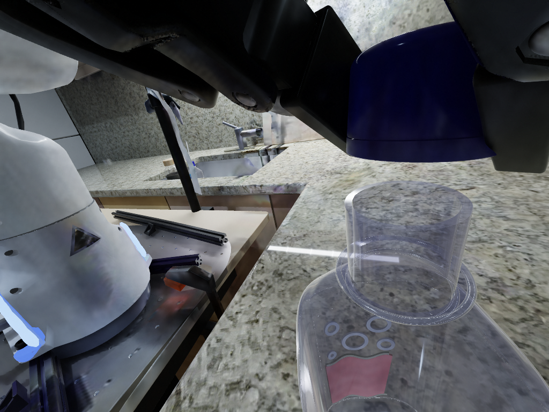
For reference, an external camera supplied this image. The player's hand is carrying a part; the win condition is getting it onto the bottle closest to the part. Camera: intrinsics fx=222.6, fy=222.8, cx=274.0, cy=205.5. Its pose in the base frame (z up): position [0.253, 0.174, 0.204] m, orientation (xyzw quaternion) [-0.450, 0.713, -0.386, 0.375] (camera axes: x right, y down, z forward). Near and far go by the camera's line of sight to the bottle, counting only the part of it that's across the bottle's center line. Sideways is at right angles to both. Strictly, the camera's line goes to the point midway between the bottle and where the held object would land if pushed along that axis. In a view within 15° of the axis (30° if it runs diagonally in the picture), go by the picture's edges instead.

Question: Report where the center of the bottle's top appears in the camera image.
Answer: (401, 200)
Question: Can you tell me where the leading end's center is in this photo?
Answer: (413, 150)
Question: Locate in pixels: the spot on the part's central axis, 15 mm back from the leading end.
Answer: (422, 80)
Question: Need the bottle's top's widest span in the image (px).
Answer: 129 px
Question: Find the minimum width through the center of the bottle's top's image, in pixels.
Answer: 51 px
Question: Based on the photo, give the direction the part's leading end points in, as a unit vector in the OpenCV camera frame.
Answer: [0.08, 0.93, 0.36]
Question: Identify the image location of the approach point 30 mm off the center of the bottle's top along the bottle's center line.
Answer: (409, 46)
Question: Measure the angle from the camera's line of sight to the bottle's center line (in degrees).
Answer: 64 degrees
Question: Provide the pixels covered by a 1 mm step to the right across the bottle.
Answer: 5.0
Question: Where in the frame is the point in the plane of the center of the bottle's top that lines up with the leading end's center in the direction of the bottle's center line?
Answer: (410, 184)
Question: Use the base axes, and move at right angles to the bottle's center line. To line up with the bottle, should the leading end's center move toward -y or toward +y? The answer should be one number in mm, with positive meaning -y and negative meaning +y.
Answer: -8.5
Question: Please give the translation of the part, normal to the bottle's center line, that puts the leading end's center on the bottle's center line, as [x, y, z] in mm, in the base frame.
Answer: [-5.4, 8.5, 0.0]
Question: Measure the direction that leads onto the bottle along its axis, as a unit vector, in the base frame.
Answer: [0.00, 0.00, -1.00]
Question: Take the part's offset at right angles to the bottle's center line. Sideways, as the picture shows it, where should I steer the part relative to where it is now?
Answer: Further left
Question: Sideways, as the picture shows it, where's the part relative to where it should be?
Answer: Too far right
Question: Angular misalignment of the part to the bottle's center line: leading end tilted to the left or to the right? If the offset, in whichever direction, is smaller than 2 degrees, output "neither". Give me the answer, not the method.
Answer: left
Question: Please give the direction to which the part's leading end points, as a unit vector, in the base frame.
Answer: [-0.04, 0.12, -0.99]
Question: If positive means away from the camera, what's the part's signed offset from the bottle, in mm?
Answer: +10.0 mm
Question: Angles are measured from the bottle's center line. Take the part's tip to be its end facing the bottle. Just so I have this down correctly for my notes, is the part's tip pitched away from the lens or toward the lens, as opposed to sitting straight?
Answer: Toward
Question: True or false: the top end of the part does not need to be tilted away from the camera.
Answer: True
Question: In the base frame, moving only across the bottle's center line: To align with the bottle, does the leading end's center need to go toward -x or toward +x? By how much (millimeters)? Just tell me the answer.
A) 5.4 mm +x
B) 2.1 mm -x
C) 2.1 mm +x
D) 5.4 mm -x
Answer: D
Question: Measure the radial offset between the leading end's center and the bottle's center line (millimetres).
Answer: 10.1 mm
